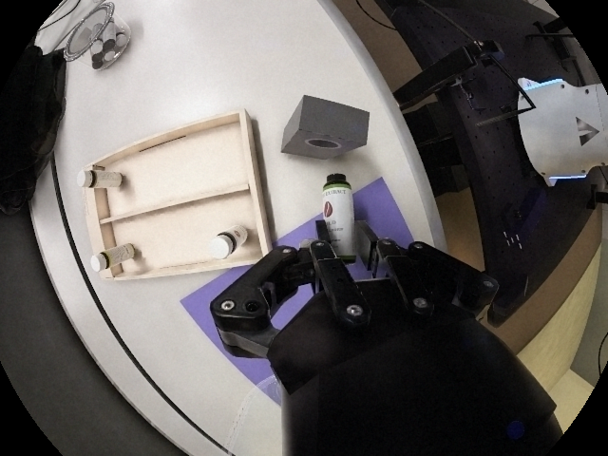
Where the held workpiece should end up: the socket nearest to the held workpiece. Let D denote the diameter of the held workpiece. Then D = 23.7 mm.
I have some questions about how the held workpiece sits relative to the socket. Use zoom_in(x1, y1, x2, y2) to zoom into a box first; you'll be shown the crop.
zoom_in(240, 120, 420, 300)
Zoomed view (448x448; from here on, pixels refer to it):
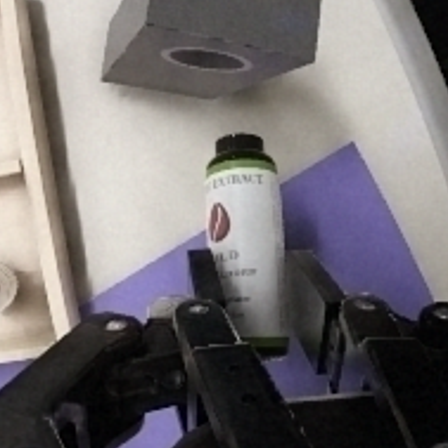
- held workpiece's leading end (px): (239, 143)
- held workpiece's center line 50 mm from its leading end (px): (248, 294)
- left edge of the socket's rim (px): (169, 55)
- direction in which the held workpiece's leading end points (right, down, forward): [-0.02, -0.98, 0.21]
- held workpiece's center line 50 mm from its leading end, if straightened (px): (217, 292)
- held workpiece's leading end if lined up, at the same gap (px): (195, 140)
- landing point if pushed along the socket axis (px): (250, 59)

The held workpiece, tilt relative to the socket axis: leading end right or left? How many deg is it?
left, 10°

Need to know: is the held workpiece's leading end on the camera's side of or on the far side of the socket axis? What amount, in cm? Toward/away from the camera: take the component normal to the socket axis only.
Can't tell exactly from this view: probably between 1.7 cm to the camera's side and 0.2 cm to the camera's side. I'd look again from closer, or from another side.

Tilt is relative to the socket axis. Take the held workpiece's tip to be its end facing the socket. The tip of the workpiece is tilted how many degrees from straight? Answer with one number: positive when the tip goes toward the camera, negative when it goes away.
-19°
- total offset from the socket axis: 1.8 cm
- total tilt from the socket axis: 22°
